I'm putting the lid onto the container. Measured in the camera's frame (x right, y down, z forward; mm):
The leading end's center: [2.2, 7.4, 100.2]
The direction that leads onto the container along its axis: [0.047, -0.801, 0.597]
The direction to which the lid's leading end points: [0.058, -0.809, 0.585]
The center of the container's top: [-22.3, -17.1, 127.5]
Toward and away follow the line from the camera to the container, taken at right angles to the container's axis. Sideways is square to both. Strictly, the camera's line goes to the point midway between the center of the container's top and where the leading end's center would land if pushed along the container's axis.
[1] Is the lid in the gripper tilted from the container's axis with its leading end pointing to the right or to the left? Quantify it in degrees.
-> Right, 0.5°
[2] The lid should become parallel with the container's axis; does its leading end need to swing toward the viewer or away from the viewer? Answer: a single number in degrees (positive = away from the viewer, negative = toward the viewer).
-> 0.9
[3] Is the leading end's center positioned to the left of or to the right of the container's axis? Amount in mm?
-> Right, 24.7 mm
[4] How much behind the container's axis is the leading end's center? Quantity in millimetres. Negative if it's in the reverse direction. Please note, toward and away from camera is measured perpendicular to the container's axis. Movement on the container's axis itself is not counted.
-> -11.2
